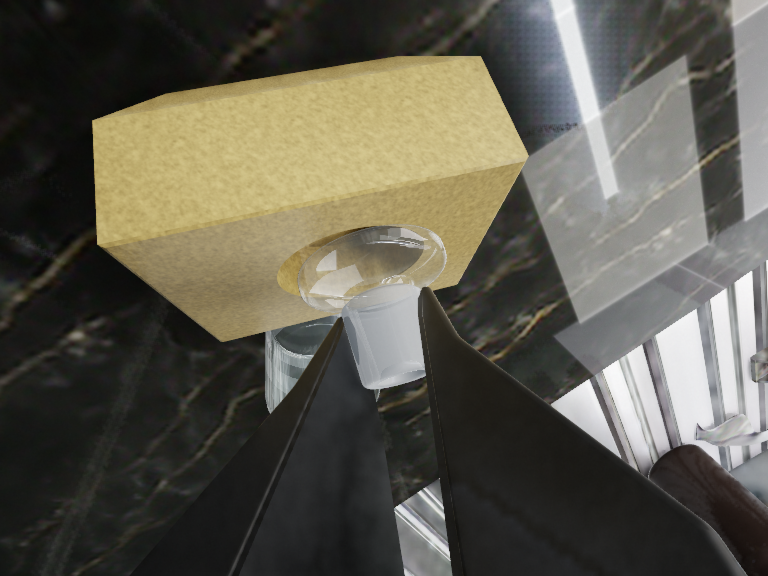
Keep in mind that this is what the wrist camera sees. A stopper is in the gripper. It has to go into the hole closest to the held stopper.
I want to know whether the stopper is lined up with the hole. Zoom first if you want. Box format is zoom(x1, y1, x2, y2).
zoom(200, 170, 500, 470)
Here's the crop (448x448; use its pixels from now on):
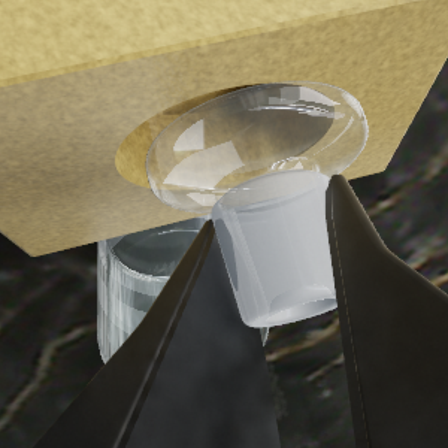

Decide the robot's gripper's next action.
Shift the stopper 4.7 mm left and 4.0 mm away from the camera. Then slide it straight in.
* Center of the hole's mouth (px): (228, 143)
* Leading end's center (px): (254, 138)
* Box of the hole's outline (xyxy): [115, 83, 334, 189]
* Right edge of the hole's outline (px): (334, 114)
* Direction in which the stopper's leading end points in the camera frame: [-0.26, -0.89, 0.36]
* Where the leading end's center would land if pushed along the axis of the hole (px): (251, 127)
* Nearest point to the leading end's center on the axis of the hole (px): (230, 154)
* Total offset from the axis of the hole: 6.2 mm
